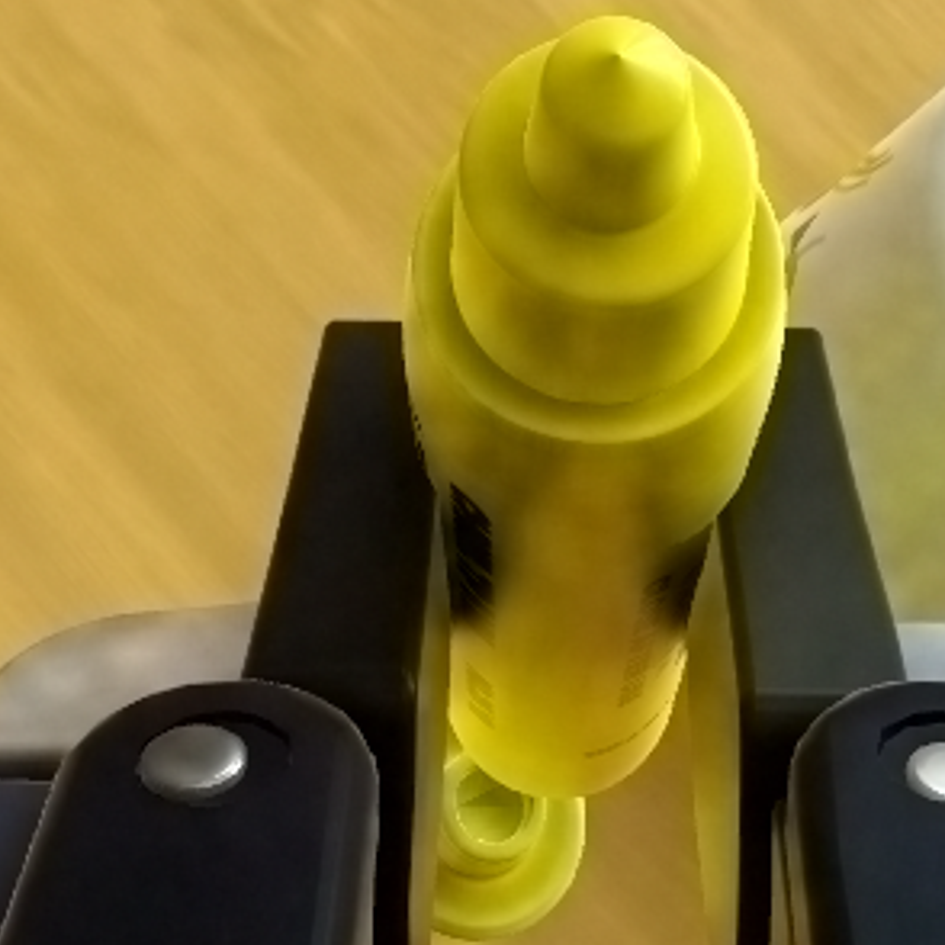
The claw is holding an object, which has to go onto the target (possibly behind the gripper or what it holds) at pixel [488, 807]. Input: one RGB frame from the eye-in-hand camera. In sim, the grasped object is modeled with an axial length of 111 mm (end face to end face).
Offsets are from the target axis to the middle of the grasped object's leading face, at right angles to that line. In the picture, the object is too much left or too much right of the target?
Too much right

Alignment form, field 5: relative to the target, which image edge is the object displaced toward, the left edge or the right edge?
Right edge

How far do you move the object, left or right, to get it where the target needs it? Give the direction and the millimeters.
2.9 mm left

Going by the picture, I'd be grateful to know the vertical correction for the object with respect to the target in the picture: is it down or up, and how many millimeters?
Down, 7.6 mm

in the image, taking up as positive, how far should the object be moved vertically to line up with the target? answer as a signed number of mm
-7.6 mm

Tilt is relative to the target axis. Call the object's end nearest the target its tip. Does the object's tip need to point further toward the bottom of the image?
Yes

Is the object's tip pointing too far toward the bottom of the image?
No

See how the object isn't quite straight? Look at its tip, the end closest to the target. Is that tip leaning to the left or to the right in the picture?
Right

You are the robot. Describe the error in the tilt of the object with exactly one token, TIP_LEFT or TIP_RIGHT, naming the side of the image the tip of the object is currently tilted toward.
TIP_RIGHT
